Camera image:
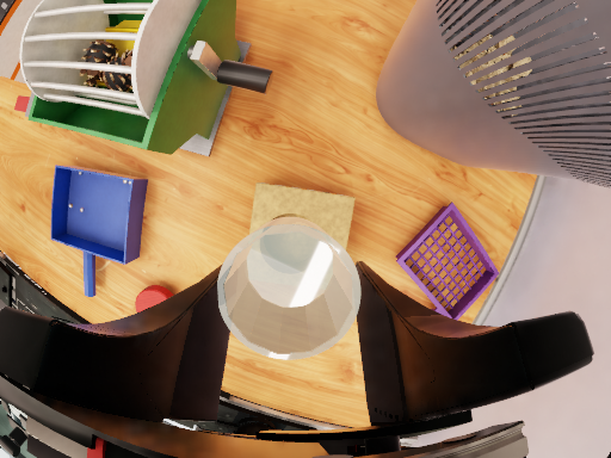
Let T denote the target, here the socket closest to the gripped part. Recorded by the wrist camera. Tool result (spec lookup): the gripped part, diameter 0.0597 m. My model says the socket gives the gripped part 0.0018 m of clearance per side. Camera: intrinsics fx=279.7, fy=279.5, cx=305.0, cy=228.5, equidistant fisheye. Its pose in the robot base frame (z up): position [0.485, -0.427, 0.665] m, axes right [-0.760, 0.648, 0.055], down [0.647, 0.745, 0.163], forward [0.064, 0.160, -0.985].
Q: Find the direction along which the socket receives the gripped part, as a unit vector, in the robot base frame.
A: [0.00, 0.00, -1.00]
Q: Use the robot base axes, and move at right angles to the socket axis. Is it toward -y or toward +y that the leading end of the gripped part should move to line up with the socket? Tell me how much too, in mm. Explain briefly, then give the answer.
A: Move to the right ≈ 0.5 mm, along [-0.76, 0.65, 0.00]
Move toward the bottom of the picture ≈ 11.5 mm, along [0.65, 0.76, 0.00]
y: 0.5 × 0.65 + 11.5 × 0.76 = 9.1 mm
Answer: 9.1 mm +y
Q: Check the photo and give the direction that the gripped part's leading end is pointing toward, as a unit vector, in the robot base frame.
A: [0.04, 0.07, -1.00]
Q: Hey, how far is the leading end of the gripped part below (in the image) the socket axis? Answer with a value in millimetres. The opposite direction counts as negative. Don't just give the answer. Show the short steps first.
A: Leading end at (290,263), socket at (290,244)
Gap along the axis ≈ 107.9 mm
Pushed straight in, it lands at (290,233)
Its miss has a component of 11.1 px toward the top of the picture
Scale that way ≈ 0.96 px/mm
Offset = 11.1 / 0.96 = 11.6 mm
Answer: -11.6
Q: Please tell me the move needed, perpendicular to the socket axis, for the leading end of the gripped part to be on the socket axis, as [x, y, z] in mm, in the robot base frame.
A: [7.1, 9.0, 0.0]
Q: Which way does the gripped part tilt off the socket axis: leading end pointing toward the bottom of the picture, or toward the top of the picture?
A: Down
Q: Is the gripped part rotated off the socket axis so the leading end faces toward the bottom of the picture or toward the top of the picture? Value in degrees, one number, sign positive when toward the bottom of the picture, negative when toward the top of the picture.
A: 4
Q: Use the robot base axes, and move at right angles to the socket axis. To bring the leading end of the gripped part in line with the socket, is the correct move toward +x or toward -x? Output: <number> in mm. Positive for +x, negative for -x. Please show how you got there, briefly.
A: Move to the right ≈ 0.5 mm, along [-0.76, 0.65, 0.00]
Move toward the bottom of the picture ≈ 11.5 mm, along [0.65, 0.76, 0.00]
x: 0.5 × -0.76 + 11.5 × 0.65 = 7.1 mm
Answer: 7.1
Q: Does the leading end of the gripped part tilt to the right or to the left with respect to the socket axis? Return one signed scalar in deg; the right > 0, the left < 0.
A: 1
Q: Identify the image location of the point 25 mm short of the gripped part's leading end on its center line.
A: (289,273)
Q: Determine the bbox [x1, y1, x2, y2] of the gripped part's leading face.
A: [243, 217, 336, 307]
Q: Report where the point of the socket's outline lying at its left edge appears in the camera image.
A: (259,244)
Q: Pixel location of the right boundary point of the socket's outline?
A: (321,244)
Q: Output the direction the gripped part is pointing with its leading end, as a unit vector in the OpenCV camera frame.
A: [-0.04, -0.09, 1.00]
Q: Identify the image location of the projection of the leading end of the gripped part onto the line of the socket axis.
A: (291,280)
